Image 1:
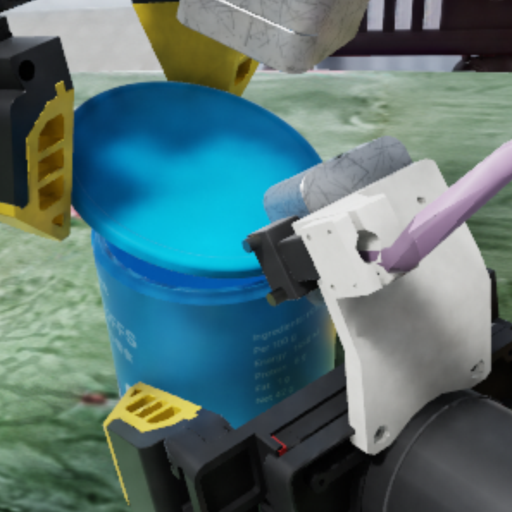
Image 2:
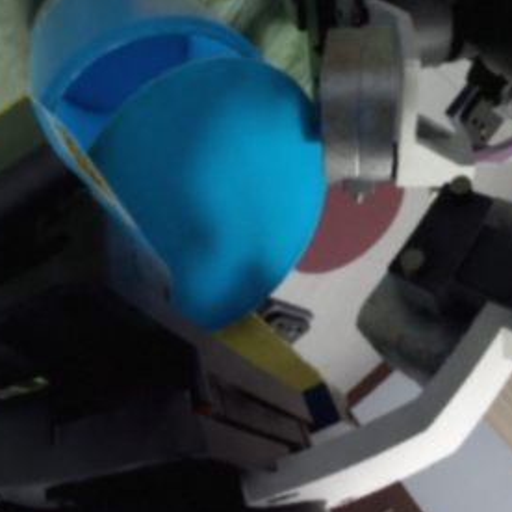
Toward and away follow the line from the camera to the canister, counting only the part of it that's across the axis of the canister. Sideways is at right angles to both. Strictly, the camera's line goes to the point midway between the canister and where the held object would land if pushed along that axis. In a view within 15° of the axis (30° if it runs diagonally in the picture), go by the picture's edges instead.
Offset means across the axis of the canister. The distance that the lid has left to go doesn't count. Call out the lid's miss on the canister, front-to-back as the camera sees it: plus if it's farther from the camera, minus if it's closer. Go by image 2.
+11.2 mm
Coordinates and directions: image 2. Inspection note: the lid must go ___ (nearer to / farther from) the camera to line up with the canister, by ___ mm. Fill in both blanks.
Nearer to, 11.2 mm
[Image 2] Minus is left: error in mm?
4.5 mm
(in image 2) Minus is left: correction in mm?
-4.5 mm
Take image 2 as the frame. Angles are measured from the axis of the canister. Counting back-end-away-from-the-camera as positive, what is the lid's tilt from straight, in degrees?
-6 degrees
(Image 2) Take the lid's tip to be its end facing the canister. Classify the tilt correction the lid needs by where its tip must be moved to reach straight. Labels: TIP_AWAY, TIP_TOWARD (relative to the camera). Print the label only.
TIP_TOWARD
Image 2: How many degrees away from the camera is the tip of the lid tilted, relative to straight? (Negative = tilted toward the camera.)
6°
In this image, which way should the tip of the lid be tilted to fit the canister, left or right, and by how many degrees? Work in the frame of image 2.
Right, 18 degrees
